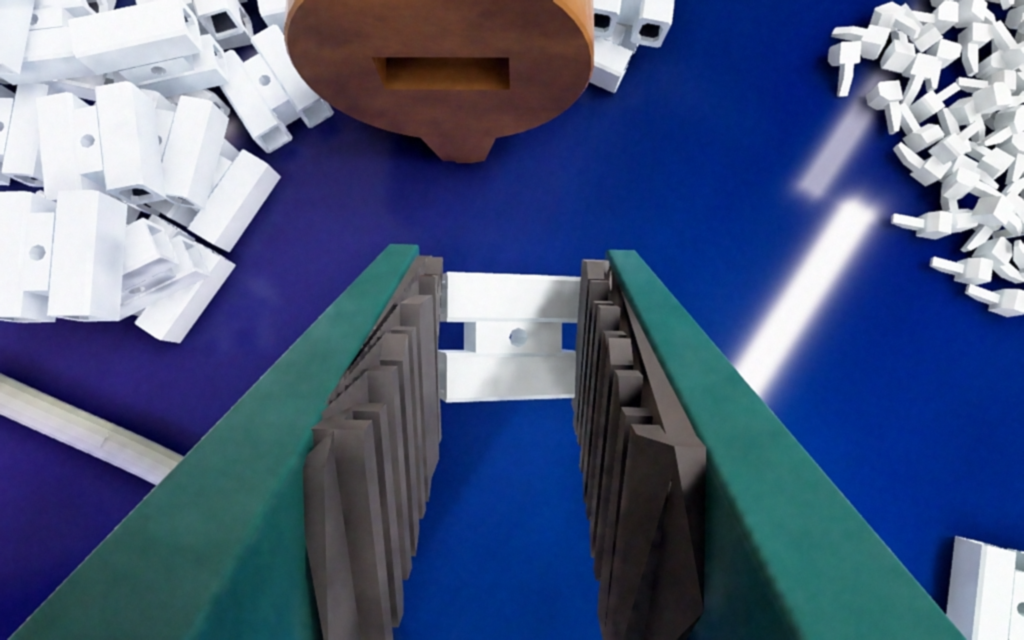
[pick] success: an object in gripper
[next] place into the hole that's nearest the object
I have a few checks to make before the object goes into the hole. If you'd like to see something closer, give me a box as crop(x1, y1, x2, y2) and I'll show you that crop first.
crop(250, 0, 790, 540)
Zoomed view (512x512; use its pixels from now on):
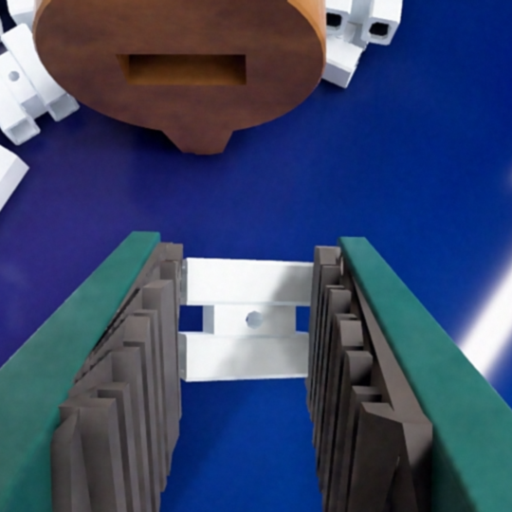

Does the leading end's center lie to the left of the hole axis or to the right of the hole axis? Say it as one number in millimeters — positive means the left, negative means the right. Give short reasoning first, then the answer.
Leading end at [247, 262], hole at [184, 70]
Gap along the axis ≈ 34.7 mm
Pushed straight in, it lands at [248, 51]
Its miss has a component of 64.1 px to the right
Scale that way ≈ 6.01 px/mm
Offset = 64.1 / 6.01 = 10.7 mm
Answer: -10.7

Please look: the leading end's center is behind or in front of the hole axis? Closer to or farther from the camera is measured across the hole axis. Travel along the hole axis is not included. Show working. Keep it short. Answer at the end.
Leading end at [247, 262], hole at [184, 70]
Gap along the axis ≈ 34.7 mm
Pushed straight in, it lands at [248, 51]
Its miss has a component of 21.5 px toward the viewer
Scale that way ≈ 3.52 px/mm
Offset = 21.5 / 3.52 = 6.1 mm
Answer: in front

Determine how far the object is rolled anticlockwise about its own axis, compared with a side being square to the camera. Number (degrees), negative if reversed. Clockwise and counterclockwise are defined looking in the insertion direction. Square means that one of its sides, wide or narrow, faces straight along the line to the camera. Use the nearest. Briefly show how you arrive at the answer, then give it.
Across its leading end, its midline runs from [182, 259] to [307, 264]
Square to the camera, that would run from [181, 261] to [312, 262]
So it's rolled about 18° clockwise
Answer: -18

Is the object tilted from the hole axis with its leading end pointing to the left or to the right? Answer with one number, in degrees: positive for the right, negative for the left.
0

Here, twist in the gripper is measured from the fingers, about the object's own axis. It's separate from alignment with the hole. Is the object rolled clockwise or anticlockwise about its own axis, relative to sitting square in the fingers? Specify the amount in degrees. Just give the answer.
18 degrees clockwise

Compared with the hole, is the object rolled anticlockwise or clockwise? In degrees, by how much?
18 degrees clockwise

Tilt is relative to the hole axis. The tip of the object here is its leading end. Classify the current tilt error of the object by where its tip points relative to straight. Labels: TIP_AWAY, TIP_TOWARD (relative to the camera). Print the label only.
TIP_TOWARD

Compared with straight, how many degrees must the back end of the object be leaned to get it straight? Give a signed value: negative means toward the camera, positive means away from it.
-8°
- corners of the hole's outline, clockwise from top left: [115, 54], [245, 54], [246, 84], [128, 84]
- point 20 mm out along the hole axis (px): [181, 182]
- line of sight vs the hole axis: 59 degrees
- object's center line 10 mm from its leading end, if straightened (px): [246, 327]
